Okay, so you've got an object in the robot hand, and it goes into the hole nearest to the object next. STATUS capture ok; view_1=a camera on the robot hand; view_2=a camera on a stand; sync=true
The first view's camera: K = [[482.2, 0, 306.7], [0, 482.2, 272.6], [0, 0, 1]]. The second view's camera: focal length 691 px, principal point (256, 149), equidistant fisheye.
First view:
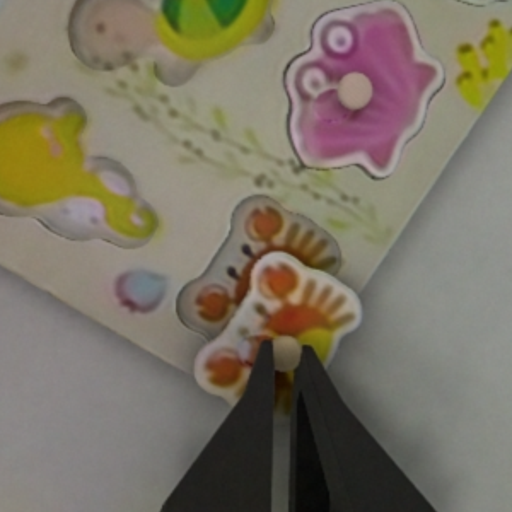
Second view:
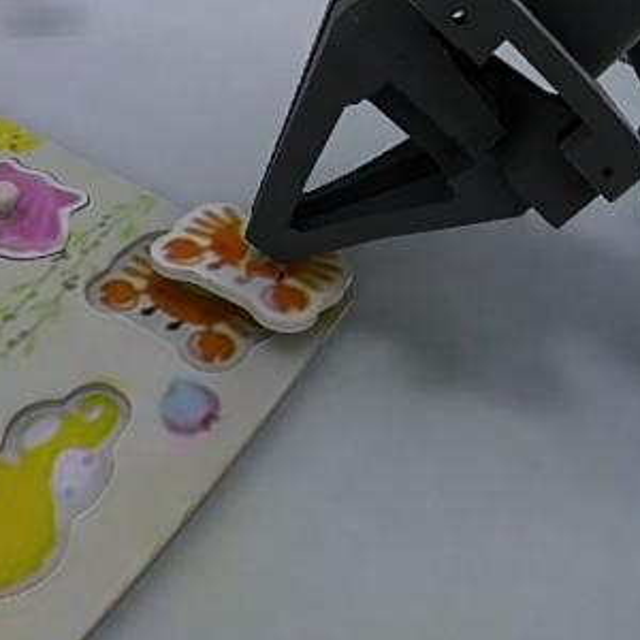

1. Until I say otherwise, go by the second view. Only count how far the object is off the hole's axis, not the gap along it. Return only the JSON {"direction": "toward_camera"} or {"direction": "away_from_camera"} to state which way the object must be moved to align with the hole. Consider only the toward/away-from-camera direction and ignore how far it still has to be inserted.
{"direction": "toward_camera"}
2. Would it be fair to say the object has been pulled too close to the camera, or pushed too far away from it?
pushed
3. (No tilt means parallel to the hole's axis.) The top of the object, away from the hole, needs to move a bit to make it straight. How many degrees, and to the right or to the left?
2° to the left
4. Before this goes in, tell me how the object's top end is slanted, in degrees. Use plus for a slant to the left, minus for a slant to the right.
-2°
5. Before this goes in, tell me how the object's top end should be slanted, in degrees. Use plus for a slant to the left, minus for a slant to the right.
+2°
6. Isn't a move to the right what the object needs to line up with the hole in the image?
No
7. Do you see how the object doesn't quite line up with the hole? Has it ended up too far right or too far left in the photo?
It's ended up too far right.
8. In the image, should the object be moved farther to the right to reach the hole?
No
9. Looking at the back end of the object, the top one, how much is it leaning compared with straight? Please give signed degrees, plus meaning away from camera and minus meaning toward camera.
+5°
